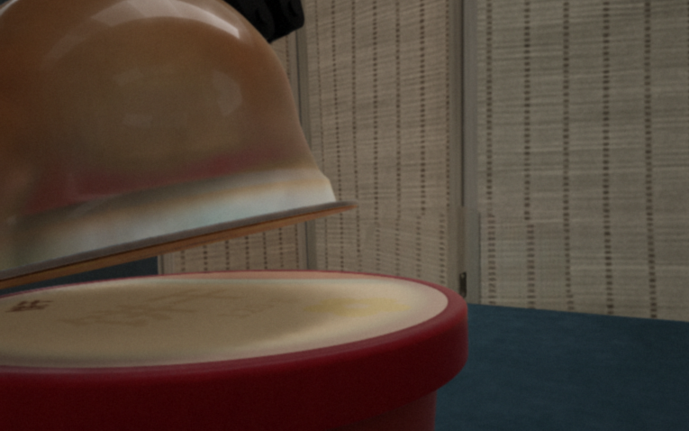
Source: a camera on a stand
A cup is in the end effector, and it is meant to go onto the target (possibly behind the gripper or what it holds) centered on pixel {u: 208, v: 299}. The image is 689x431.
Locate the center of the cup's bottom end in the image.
(146, 255)

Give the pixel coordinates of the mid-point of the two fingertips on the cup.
(142, 199)

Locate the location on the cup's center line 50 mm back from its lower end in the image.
(97, 36)

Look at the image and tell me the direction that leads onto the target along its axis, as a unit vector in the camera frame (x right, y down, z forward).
[0.02, 1.00, 0.02]

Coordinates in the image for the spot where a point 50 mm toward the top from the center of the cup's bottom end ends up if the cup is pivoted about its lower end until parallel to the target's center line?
(139, 28)

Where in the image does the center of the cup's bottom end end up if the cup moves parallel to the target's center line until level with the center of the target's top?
(147, 306)

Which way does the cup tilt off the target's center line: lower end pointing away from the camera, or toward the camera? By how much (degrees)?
toward, 5 degrees

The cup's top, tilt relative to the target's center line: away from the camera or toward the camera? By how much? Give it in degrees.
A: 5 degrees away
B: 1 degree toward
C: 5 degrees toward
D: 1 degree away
A

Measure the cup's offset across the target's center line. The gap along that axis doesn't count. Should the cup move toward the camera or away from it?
away

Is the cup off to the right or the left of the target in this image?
The left

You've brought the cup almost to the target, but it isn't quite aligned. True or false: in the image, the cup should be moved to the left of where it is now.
False
